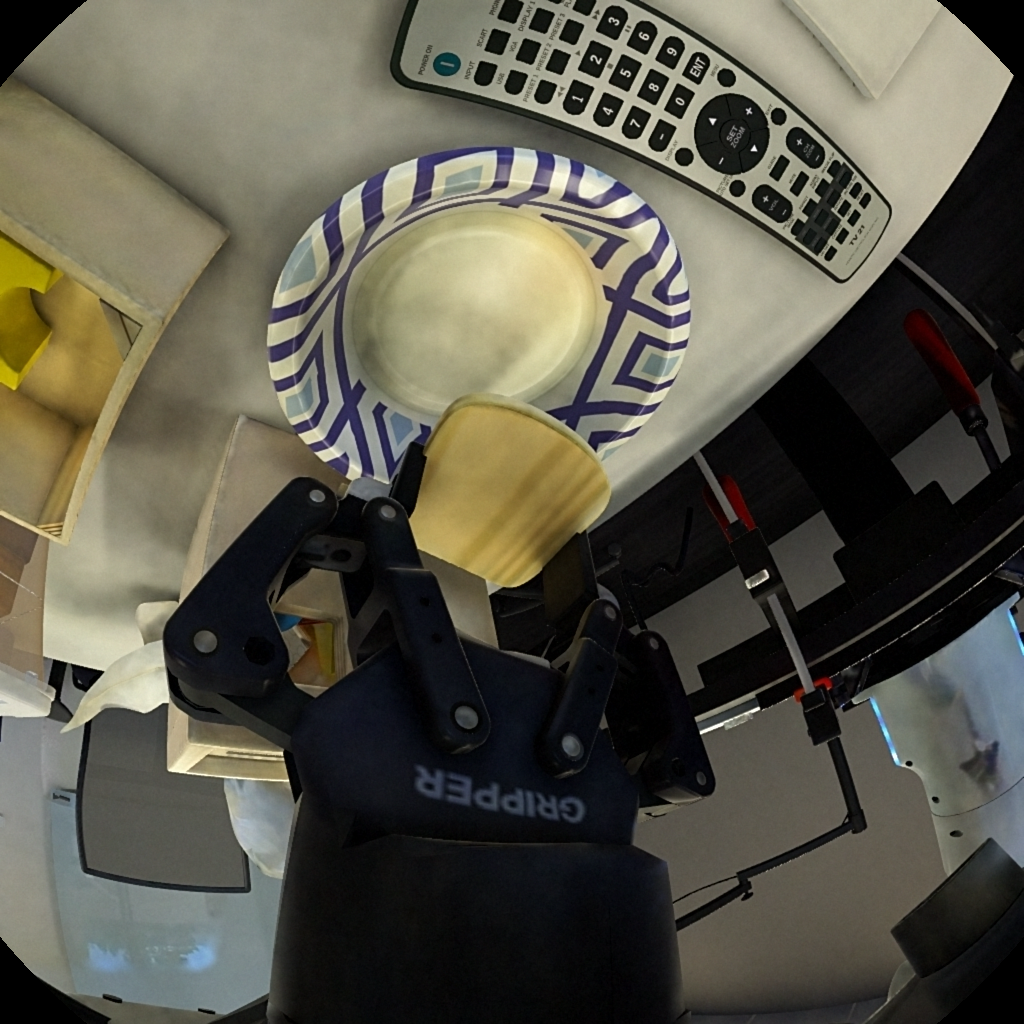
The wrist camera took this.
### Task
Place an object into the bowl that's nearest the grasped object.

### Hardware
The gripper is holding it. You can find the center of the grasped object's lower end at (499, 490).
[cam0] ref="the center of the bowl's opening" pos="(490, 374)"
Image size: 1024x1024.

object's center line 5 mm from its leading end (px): (499, 498)
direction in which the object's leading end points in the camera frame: [-0.01, -0.62, 0.78]
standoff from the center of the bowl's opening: 23.3 mm
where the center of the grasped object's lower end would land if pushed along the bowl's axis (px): (488, 444)
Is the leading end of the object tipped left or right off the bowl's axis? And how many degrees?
right, 8.1°
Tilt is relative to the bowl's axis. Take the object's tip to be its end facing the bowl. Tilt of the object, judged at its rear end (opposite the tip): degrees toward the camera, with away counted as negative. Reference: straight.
18.4°
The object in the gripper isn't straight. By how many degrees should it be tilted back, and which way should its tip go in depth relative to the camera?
18.4°, tip toward the camera
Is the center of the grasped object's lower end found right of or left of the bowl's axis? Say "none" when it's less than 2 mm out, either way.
left
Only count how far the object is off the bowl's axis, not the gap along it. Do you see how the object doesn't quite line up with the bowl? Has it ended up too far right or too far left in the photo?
It's ended up too far left.
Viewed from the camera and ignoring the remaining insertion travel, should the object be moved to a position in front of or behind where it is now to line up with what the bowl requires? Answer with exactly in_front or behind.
in_front
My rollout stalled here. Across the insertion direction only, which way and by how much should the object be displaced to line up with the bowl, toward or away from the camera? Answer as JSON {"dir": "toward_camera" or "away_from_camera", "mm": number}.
{"dir": "toward_camera", "mm": 33.9}
